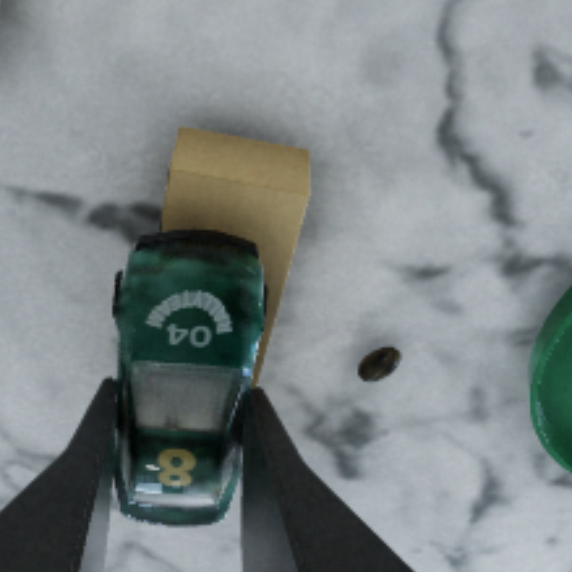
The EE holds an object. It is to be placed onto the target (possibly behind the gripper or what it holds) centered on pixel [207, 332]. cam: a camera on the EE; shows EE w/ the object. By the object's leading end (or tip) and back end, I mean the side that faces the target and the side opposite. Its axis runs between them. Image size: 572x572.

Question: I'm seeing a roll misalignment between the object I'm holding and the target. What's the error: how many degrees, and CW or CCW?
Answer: 4° CCW

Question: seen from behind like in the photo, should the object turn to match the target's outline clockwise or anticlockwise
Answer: clockwise

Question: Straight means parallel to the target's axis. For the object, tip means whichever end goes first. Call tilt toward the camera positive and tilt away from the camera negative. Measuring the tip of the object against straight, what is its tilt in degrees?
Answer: -3°

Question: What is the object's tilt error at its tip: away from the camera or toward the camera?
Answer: The tip is off by 3° away from the camera.

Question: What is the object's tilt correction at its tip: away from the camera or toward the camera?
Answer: The tip needs 3° toward the camera.

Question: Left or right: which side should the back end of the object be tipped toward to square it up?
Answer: Left

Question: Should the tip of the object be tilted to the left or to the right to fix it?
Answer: The tip should be tilted to the right.

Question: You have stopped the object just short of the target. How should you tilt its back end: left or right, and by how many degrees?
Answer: Left, 6°

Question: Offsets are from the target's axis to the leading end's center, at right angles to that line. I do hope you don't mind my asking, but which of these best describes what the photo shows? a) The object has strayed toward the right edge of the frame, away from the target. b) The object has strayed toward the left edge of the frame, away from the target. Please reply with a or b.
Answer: b

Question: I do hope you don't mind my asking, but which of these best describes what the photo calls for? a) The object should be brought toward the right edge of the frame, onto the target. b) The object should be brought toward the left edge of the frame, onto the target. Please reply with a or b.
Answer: a

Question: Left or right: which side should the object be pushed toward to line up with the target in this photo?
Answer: right

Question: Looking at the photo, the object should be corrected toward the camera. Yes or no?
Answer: Yes
